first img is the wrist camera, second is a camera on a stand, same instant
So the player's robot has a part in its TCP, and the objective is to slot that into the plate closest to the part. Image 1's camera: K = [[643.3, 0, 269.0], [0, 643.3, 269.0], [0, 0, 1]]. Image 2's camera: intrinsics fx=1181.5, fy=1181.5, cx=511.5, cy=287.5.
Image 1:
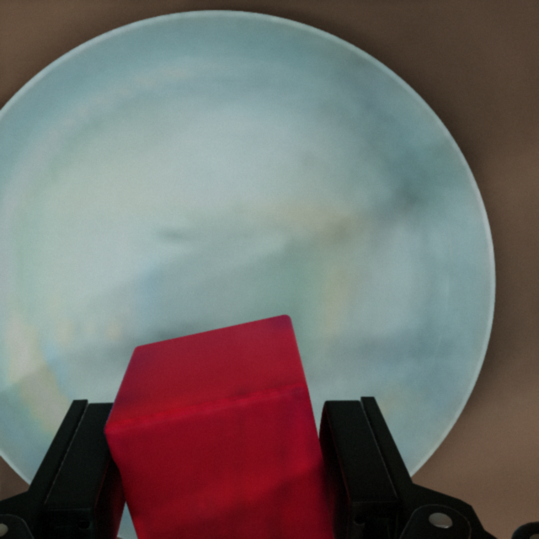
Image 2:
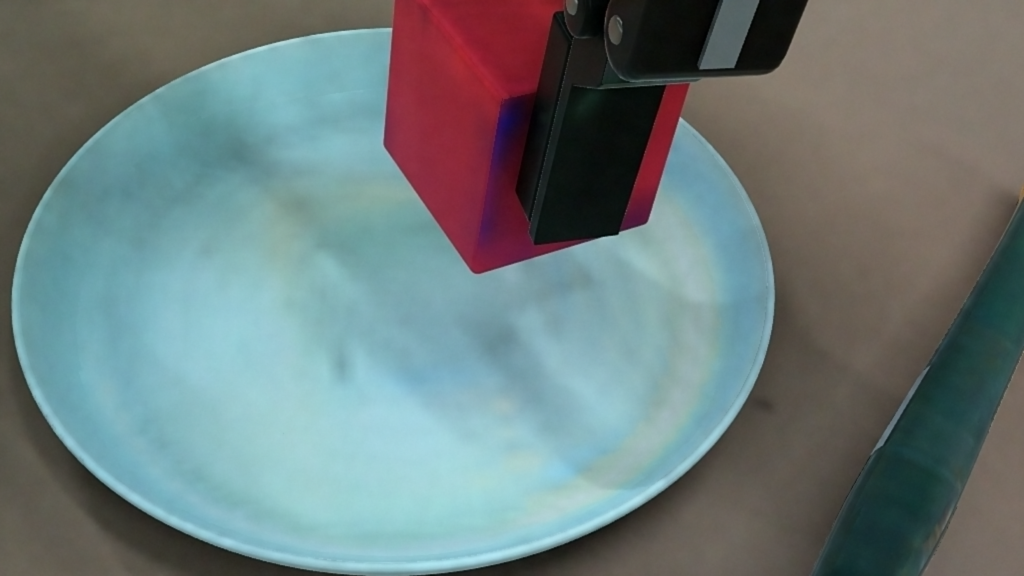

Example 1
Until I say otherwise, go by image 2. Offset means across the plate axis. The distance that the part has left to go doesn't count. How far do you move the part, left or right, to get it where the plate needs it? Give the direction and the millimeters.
26.9 mm left
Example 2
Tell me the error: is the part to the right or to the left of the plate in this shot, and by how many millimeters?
To the right, 26.9 millimeters
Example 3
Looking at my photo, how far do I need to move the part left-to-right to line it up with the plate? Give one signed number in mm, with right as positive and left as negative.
-26.9 mm
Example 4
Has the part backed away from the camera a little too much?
Yes
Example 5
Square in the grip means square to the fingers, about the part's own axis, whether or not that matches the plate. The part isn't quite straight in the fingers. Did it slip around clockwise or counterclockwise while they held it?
It slipped around counterclockwise, 13 degrees.
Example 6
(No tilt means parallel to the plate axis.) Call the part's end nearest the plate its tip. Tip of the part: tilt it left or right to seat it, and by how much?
Right by 5°
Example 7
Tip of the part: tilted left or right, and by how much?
Left by 5°
